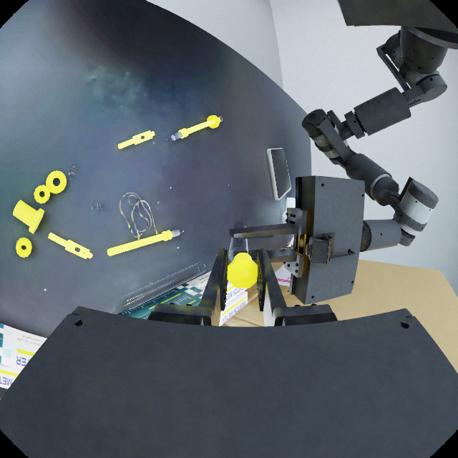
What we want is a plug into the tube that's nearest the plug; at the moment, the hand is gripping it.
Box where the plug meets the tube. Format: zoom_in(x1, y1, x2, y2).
zoom_in(200, 200, 300, 300)
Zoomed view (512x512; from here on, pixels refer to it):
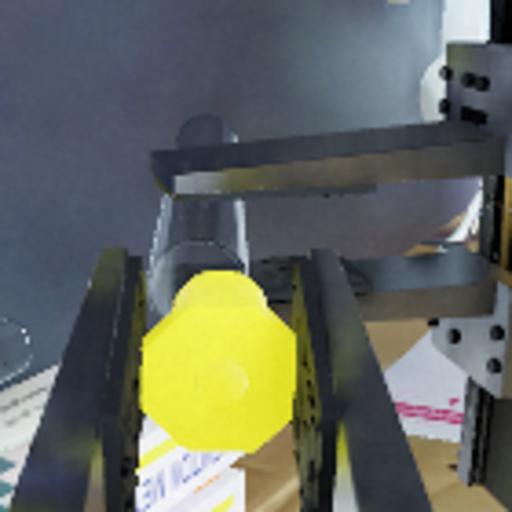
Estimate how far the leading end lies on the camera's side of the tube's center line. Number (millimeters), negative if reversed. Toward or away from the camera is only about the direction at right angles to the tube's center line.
+0.2
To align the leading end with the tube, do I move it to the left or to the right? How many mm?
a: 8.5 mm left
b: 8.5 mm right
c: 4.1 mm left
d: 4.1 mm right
c
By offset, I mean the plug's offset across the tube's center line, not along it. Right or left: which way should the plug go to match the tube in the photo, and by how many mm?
Left, 4.1 mm
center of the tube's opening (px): (197, 287)
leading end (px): (220, 314)
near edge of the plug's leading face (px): (221, 269)
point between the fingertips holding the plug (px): (218, 324)
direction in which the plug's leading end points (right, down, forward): [0.06, -0.20, 0.98]
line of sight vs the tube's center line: 18 degrees
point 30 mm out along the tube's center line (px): (194, 347)
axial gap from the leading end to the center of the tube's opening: 14.7 mm
